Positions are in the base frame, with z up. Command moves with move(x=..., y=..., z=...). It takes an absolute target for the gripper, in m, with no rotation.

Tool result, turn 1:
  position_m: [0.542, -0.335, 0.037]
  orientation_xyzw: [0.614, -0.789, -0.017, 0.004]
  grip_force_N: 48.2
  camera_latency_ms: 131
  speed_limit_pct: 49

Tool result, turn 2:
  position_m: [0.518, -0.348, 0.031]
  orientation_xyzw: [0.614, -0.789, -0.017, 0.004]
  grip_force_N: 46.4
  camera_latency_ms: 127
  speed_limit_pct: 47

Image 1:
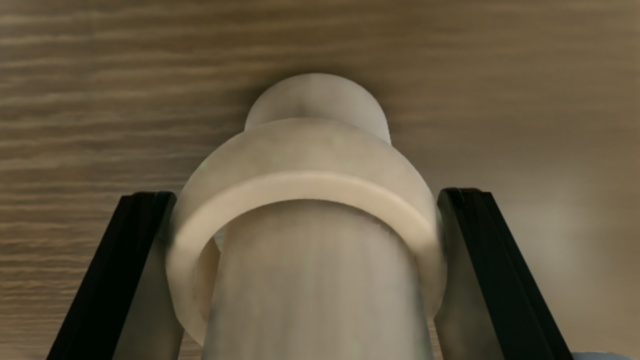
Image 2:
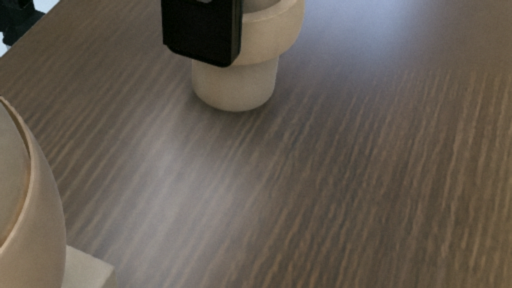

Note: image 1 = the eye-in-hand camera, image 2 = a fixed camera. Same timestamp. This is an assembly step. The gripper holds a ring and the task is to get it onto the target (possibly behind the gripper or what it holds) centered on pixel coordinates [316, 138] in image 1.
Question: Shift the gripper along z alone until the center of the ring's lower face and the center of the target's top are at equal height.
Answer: move(x=0.518, y=-0.348, z=0.006)
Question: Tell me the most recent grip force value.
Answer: 46.4 N
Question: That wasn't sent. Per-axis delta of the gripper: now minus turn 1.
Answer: [-0.024, -0.013, -0.006]
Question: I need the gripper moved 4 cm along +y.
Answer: move(x=0.518, y=-0.308, z=0.031)
